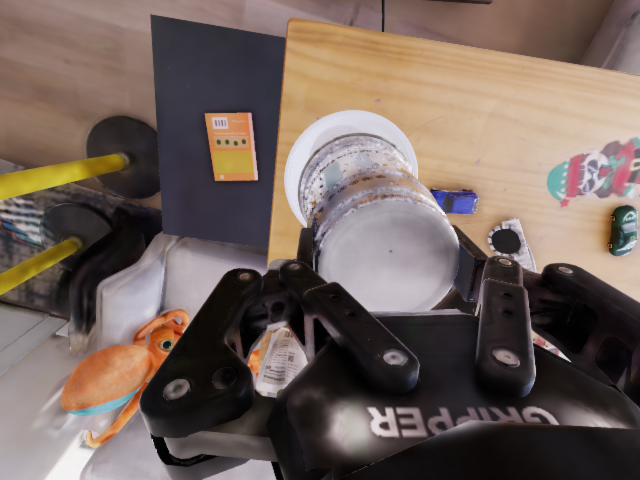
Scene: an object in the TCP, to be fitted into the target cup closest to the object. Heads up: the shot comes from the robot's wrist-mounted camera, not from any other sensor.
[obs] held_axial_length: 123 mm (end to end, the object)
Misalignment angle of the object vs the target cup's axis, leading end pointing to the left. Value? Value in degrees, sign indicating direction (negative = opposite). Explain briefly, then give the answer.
Leading end at [356, 194]
50 mm back along its center line: [364, 214]
If it were straight, that would be at [364, 212]
The difference has a component of 0.8 px to the right
At about 1.5 px/mm, that's 0.8 / 1.5 = 0.5 mm
Its tail end leans asin(0.5 / 50) = 1° that way, so its leading end points to the left
=> +1
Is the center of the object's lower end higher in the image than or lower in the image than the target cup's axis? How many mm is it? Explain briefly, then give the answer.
Leading end at [356, 194], target cup at [351, 182]
Gap along the axis ≈ 20.7 mm
Pushed straight in, it lands at [353, 188]
Its miss has a component of 5.8 px toward the bottom of the picture
Scale that way ≈ 1.13 px/mm
Offset = 5.8 / 1.13 = 5.1 mm
=> lower, 5.1 mm
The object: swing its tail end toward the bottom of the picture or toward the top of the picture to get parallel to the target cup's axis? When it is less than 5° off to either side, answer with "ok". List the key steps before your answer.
Leading end at [356, 194]
50 mm back along its center line: [364, 214]
If it were straight, that would be at [364, 212]
The difference has a component of 1.7 px toward the bottom of the picture
At about 1.44 px/mm, that's 1.7 / 1.44 = 1.2 mm
Its tail end leans asin(1.2 / 50) = 1° that way, so its leading end points toward the top of the picture
=> ok
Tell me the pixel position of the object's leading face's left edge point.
[297, 194]
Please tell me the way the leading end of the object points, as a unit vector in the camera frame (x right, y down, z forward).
[0.00, -0.41, 0.91]
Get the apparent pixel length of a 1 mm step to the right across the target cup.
1.1
